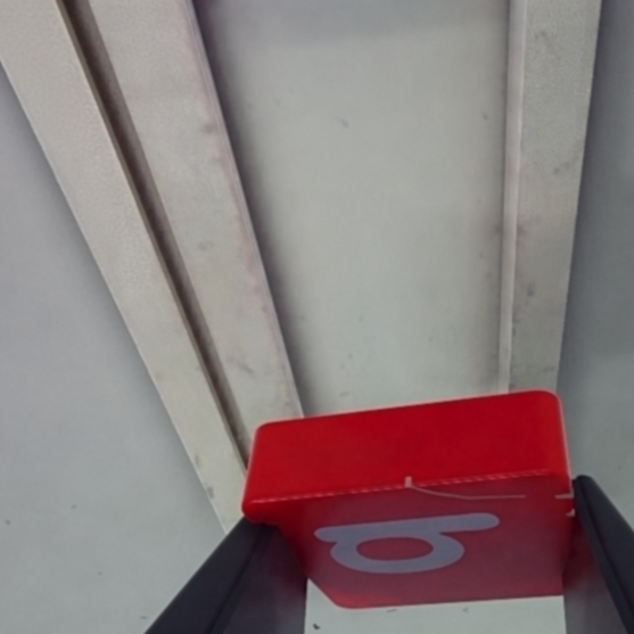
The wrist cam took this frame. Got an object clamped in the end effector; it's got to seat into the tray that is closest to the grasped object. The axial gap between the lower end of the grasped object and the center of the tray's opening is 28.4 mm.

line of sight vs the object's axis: 61 deg
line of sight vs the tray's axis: 37 deg
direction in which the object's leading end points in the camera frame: [0.00, -0.84, 0.55]
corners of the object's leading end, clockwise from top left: [245, 422], [561, 384], [570, 529], [344, 547]
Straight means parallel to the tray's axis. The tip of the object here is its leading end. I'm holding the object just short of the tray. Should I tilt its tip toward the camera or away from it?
Away from the camera.
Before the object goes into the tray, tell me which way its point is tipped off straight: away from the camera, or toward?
Toward
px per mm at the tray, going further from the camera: 5.4
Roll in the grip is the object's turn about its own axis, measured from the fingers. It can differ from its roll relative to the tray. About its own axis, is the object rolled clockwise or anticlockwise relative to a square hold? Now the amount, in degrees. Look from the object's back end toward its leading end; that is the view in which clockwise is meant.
9 deg anticlockwise
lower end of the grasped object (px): [430, 483]
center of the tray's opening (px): [400, 338]
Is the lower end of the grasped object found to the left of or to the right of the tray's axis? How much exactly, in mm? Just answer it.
1.7 mm left
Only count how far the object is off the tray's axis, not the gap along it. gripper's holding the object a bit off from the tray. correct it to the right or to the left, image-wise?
to the right
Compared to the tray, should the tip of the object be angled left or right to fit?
Left.
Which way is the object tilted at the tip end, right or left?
Right
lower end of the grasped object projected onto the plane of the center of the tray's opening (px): [388, 340]
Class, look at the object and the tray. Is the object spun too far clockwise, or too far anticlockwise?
anticlockwise
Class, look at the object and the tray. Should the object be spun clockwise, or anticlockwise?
clockwise
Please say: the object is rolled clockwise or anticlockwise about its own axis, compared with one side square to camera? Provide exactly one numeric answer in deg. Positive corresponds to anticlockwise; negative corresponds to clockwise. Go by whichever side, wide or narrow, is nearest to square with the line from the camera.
+12
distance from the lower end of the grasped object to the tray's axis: 1.8 mm
